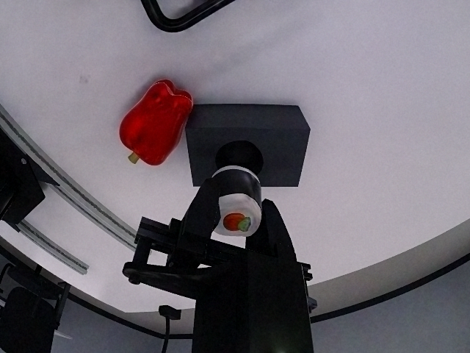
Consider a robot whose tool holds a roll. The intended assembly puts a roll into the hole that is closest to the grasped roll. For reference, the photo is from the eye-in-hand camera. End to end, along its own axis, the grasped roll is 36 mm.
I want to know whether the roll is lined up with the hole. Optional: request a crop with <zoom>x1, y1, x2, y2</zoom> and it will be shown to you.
<zoom>160, 90, 320, 250</zoom>
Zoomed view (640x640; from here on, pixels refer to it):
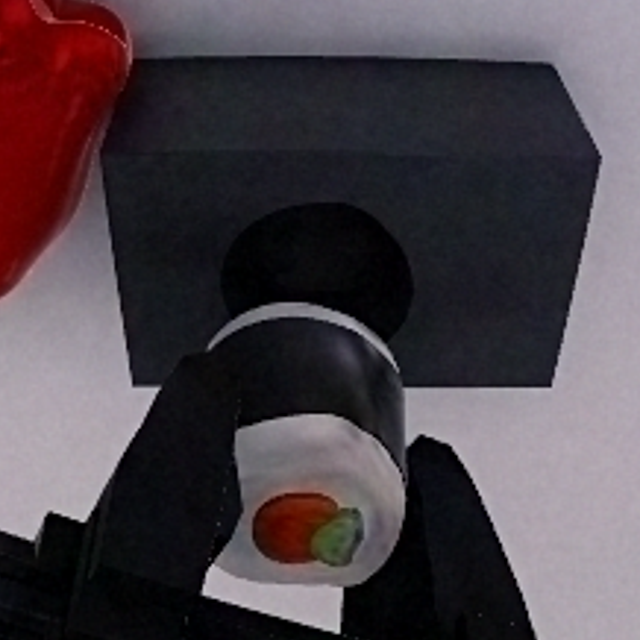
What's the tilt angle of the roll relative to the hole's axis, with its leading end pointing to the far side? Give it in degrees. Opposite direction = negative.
0
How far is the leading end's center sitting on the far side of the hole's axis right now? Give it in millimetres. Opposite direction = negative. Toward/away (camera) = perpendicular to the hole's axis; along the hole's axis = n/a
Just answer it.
-1.6
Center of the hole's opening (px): [320, 287]
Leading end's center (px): [301, 377]
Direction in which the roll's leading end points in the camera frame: [0.01, -0.65, 0.76]
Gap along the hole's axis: 26.8 mm
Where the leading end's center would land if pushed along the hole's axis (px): [301, 280]
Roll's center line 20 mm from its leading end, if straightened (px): [301, 465]
